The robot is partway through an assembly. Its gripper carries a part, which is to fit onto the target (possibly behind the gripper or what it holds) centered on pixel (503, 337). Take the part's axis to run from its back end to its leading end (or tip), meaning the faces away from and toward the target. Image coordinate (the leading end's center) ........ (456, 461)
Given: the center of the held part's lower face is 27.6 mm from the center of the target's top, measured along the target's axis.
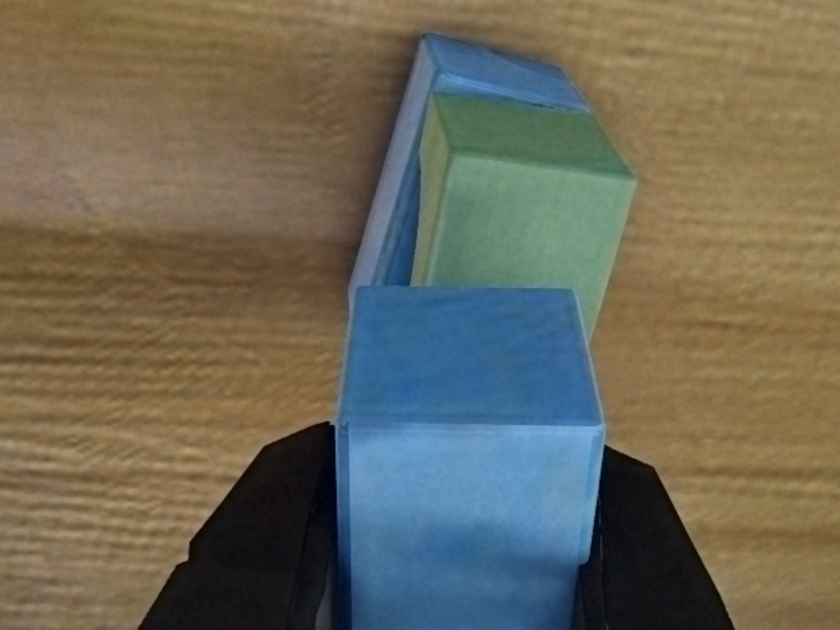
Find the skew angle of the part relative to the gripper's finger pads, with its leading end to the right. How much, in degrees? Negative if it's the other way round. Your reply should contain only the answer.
-1
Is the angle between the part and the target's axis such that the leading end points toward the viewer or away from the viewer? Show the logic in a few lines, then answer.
Leading end at (456, 461)
20 mm back along its center line: (452, 564)
If it were straight, that would be at (470, 557)
The difference has a component of 4.2 px away from the viewer
At about 6.08 px/mm, that's 4.2 / 6.08 = 0.7 mm
Its back end leans asin(0.7 / 20) = 2° that way, so its leading end points toward the viewer
So: toward
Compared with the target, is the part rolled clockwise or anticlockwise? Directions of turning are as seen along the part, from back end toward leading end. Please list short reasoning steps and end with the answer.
Across its leading end, its midline runs from (355, 456) to (558, 466)
Matched to the target, that would run from (357, 443) to (555, 479)
So it's rolled about 10° anticlockwise
So: anticlockwise
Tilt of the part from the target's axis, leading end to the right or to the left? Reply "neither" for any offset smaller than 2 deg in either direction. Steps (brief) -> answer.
Leading end at (456, 461)
20 mm back along its center line: (452, 564)
If it were straight, that would be at (470, 557)
The difference has a component of 19.3 px to the left
At about 7.9 px/mm, that's 19.3 / 7.9 = 2.4 mm
Its back end leans asin(2.4 / 20) = 7° that way, so its leading end points to the right
So: right
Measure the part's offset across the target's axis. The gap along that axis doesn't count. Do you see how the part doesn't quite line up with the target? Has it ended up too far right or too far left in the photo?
It's ended up too far left.
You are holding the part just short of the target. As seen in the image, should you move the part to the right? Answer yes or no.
Yes
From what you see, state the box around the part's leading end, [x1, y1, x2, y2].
[353, 274, 577, 615]
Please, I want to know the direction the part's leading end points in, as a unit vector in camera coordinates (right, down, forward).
[0.04, -0.49, 0.87]
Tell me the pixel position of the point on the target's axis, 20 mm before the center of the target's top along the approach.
(521, 405)
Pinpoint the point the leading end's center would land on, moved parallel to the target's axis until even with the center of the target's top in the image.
(442, 359)
